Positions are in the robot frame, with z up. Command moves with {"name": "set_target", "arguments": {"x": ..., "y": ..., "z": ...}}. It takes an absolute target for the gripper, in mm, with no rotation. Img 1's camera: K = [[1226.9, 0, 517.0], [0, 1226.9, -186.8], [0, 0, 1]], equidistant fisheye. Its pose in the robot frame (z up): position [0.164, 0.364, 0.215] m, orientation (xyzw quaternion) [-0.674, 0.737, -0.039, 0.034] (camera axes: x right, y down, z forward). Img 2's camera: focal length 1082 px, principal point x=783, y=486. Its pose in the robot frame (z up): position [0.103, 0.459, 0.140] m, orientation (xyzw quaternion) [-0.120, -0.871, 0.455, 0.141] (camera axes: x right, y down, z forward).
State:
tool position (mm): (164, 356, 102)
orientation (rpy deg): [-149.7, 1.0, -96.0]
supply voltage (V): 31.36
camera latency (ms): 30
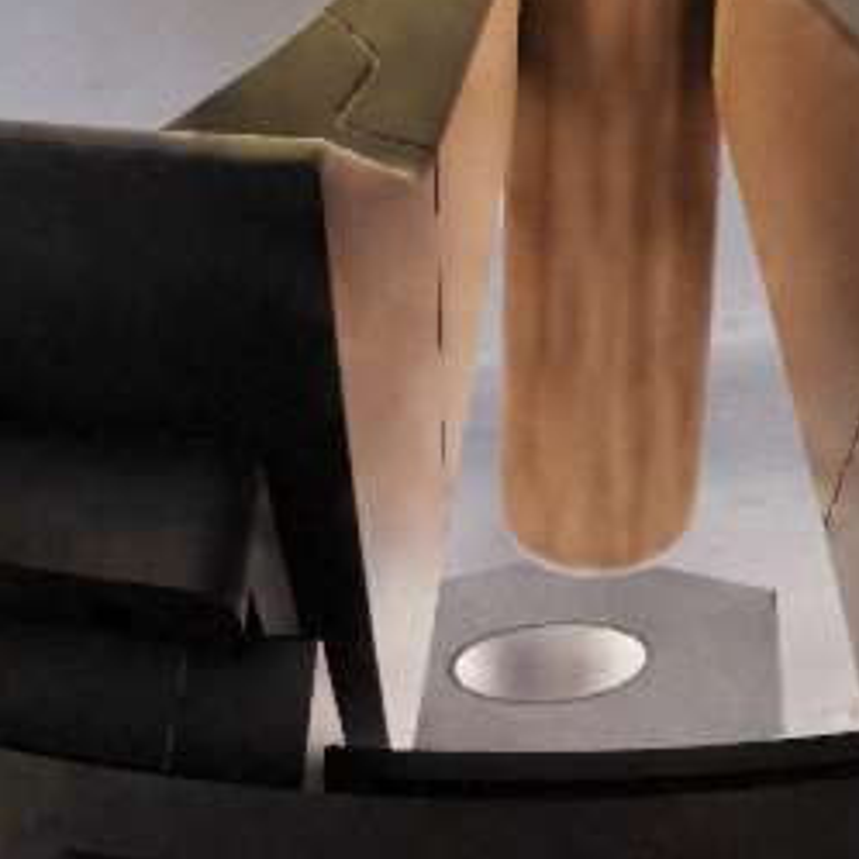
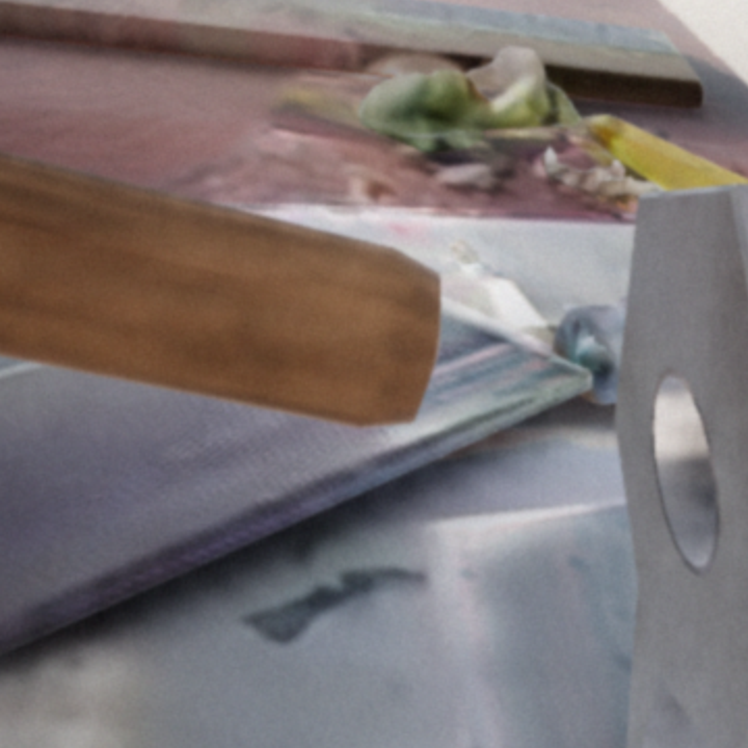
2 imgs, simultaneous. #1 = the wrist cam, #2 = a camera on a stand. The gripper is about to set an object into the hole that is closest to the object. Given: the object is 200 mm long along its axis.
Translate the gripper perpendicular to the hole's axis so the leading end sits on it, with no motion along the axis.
{"name": "set_target", "arguments": {"x": 164, "y": 363, "z": 90}}
